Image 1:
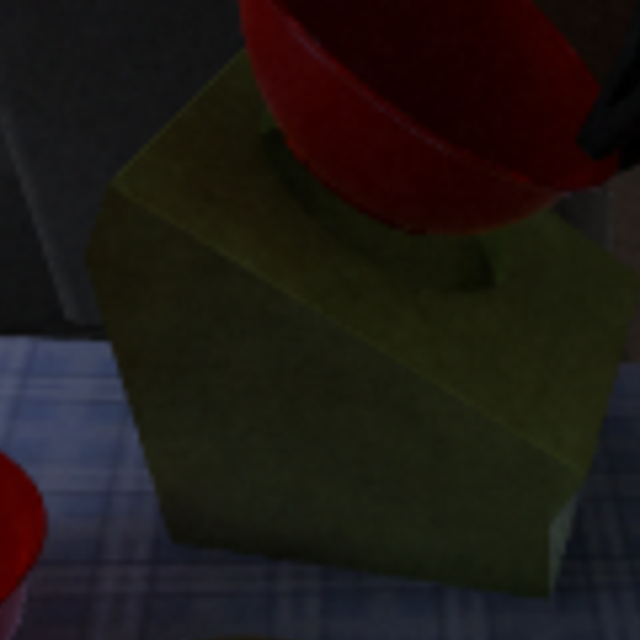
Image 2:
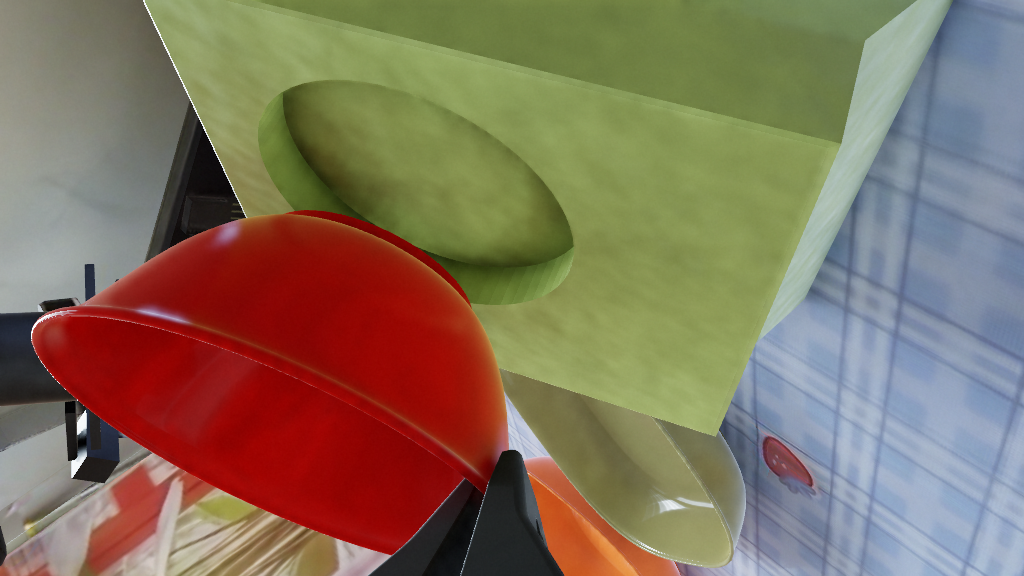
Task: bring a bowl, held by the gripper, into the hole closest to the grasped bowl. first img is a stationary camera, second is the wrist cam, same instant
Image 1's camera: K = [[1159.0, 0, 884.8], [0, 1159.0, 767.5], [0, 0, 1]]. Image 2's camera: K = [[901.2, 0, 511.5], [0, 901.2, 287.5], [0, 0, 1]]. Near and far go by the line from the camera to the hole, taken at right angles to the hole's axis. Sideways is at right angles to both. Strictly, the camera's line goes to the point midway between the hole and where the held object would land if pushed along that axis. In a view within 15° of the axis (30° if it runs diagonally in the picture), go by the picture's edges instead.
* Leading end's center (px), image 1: (374,163)
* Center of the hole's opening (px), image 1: (394,194)
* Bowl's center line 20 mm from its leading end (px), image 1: (402,108)
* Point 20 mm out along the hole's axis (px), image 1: (419,144)
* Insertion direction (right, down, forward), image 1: [-0.65, 0.49, 0.59]
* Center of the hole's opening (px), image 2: (413,207)
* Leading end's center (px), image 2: (369,282)
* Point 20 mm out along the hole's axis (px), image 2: (377,275)
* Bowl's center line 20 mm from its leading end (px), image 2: (333,351)
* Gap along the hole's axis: 14.5 mm
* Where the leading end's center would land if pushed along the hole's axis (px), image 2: (393,236)
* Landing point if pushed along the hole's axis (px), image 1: (356,200)
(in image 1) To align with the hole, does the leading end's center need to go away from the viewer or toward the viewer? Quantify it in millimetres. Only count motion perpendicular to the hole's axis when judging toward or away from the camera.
15.0 mm away
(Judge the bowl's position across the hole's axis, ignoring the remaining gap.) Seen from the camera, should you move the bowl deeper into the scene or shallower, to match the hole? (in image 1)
Deeper
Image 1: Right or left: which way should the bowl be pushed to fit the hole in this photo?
It should be pushed to the right.
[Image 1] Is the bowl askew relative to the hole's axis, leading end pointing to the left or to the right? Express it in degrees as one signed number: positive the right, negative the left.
-0.7
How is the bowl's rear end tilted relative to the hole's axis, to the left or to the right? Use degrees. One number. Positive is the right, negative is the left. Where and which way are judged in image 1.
0.7
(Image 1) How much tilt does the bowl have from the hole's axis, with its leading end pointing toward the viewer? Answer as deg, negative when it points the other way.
0.4
